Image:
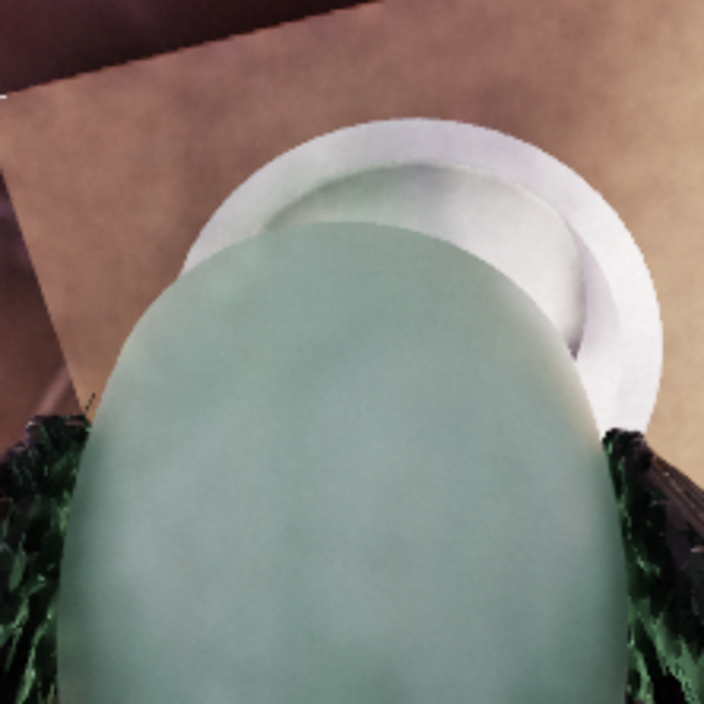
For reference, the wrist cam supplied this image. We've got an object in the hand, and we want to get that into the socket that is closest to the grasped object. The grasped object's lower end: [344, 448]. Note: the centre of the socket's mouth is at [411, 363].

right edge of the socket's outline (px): [622, 355]
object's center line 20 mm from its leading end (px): [341, 561]
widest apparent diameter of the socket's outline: 417 px
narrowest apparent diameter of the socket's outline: 385 px
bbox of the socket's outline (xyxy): [204, 159, 621, 546]
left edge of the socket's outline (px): [205, 372]
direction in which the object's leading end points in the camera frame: [0.04, -0.30, 0.95]
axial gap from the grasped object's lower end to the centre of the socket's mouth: 2.8 cm
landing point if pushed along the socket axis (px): [347, 356]
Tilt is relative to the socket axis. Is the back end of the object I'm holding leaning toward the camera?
No.
